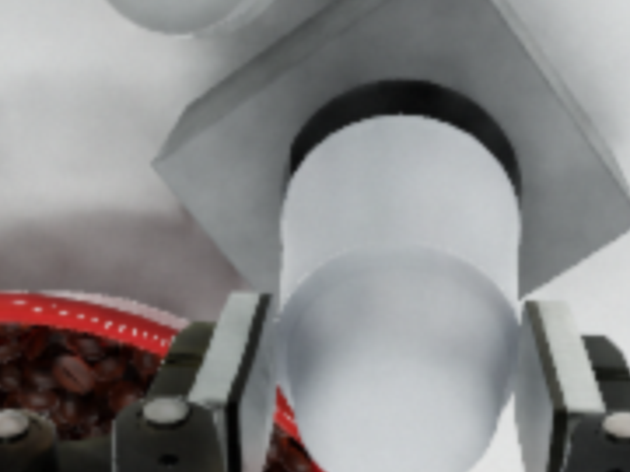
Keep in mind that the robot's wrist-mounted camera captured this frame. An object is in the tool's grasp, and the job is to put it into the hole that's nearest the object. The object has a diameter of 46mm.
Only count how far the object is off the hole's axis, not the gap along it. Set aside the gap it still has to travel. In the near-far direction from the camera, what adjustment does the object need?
Move it nearer the camera.

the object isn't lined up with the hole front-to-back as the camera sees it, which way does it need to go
forward, toward the camera
